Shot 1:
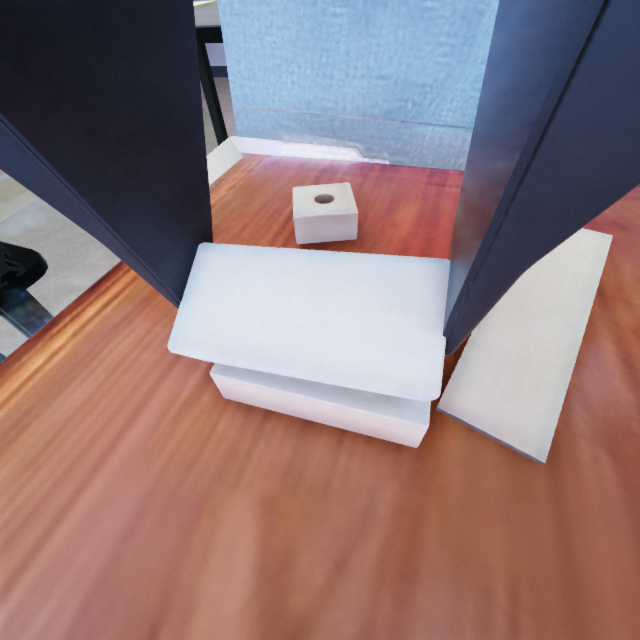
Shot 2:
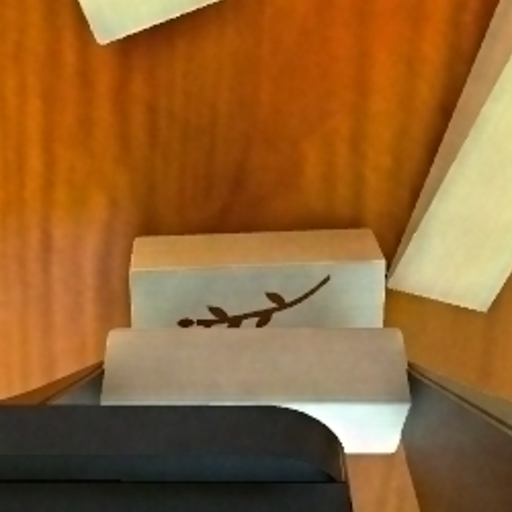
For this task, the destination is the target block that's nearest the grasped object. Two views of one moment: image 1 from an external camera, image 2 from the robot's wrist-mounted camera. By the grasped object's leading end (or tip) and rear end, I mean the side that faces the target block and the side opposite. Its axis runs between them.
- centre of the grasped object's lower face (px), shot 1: x=315, y=324
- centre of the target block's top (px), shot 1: x=324, y=353
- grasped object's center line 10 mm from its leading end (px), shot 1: x=304, y=313
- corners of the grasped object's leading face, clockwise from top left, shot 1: x=227, y=265, x=444, y=284, x=432, y=403, x=200, y=360
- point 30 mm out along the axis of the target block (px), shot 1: x=319, y=274
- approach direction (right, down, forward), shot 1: [0.05, 0.66, 0.75]
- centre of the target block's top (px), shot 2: x=258, y=319
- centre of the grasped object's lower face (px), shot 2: x=254, y=356
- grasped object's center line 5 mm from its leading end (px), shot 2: x=254, y=379
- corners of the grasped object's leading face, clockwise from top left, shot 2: x=107, y=326, x=402, y=325, x=385, y=383, x=124, y=383
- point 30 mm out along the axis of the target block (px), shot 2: x=271, y=418
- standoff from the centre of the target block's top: 12 mm
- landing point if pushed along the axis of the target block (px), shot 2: x=250, y=320
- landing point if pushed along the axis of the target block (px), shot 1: x=317, y=352

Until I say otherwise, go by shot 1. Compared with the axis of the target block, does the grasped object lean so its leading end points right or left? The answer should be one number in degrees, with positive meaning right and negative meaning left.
12

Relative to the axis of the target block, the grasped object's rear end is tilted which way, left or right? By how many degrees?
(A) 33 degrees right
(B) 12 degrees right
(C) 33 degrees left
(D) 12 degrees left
D

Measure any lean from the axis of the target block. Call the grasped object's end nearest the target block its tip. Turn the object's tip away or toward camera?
toward

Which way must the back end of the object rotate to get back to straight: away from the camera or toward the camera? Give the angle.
Away from the camera, 24°

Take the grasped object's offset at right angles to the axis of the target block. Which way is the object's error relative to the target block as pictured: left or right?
Left

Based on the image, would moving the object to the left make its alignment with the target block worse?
Yes

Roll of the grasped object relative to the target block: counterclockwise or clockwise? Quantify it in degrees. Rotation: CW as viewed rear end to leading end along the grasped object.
1 degree counterclockwise

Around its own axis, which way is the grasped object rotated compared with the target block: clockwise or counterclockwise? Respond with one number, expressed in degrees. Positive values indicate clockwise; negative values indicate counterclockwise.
-1

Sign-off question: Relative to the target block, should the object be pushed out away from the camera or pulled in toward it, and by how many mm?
In toward the camera, 1 mm

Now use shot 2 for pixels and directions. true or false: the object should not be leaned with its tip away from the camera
false

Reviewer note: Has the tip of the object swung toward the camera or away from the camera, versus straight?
The tip has swung 27° toward the camera.
